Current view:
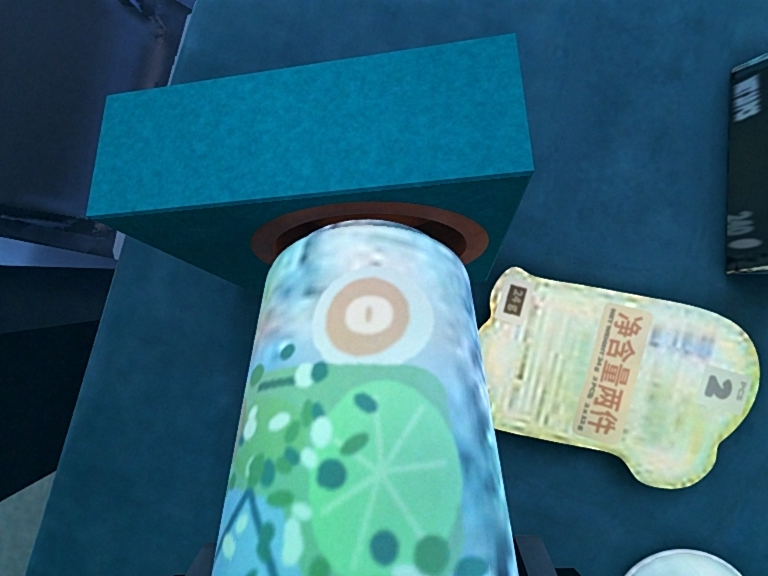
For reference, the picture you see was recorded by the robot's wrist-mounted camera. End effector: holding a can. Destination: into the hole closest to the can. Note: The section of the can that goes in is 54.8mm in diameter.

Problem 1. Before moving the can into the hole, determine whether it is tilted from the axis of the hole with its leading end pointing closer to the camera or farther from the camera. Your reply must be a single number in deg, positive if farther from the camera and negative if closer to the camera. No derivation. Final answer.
+19

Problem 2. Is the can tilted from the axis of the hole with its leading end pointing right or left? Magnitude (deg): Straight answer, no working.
Right, 1 degree

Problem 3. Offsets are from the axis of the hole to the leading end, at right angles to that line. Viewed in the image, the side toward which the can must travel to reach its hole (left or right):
Right

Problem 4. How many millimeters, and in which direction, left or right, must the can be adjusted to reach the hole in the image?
0.7 mm, right

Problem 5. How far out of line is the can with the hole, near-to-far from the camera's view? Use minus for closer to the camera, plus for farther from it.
-11.5 mm

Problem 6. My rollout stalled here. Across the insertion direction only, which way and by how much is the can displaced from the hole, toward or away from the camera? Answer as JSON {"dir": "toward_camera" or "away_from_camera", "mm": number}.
{"dir": "toward_camera", "mm": 11.5}

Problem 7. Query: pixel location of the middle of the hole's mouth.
[371, 253]

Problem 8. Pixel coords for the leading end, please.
[369, 270]

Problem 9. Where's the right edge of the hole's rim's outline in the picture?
[464, 252]

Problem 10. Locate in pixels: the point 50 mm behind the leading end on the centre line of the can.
[368, 459]

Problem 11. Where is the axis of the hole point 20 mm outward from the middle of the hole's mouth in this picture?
[372, 314]

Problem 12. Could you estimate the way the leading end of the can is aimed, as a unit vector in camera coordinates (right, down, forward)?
[-0.02, -0.84, 0.54]

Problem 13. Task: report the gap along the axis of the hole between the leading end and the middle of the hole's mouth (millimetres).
9.1 mm

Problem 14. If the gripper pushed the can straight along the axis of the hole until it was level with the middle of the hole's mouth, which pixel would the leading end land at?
[368, 240]

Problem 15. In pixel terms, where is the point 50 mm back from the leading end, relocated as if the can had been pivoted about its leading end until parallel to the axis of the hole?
[372, 457]
